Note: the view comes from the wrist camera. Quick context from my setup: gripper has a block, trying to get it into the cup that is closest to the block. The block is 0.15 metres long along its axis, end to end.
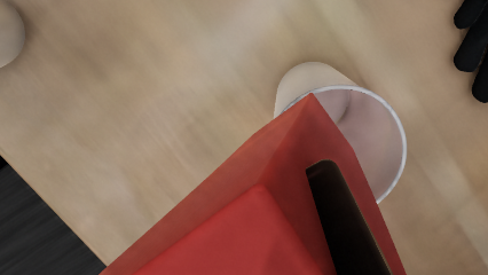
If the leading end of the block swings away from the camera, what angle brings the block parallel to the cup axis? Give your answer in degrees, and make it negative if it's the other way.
-20
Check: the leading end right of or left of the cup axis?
Left
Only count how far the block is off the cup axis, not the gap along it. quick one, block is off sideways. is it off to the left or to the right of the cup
to the left
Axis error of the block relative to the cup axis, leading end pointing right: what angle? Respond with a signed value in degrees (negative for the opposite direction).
+4
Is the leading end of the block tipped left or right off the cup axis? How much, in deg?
Right, 4°
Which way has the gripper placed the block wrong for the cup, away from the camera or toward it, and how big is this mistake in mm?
Toward the camera, 20 mm.
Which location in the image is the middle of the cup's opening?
(337, 155)
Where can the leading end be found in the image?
(303, 141)
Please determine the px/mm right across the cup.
1.8
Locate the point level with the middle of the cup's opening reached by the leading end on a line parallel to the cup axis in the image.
(300, 133)
